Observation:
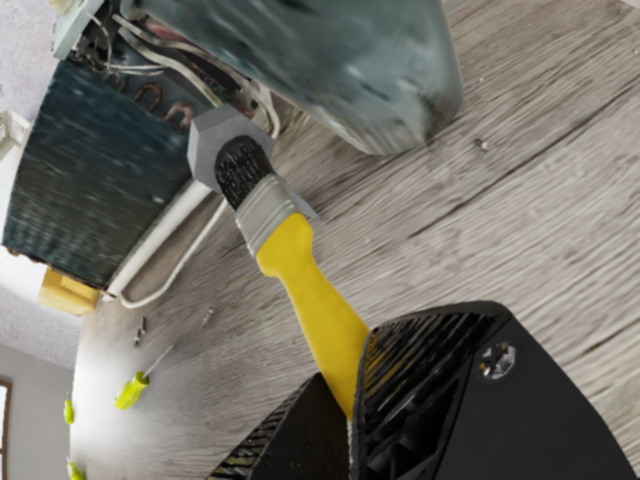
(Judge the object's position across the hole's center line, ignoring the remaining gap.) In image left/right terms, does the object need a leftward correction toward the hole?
No

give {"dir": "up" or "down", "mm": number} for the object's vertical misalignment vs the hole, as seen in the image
{"dir": "up", "mm": 4.2}

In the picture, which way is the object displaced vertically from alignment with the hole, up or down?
Up

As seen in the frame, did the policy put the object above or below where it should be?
Above

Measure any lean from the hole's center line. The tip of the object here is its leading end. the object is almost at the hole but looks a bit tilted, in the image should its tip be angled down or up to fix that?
its tip should be angled down.

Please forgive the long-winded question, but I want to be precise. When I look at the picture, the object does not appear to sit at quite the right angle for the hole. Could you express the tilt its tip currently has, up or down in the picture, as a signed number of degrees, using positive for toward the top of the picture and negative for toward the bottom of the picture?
+11°

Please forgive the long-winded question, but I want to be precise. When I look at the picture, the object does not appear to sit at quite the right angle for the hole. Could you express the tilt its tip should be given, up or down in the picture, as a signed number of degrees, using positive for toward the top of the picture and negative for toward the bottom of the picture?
-11°
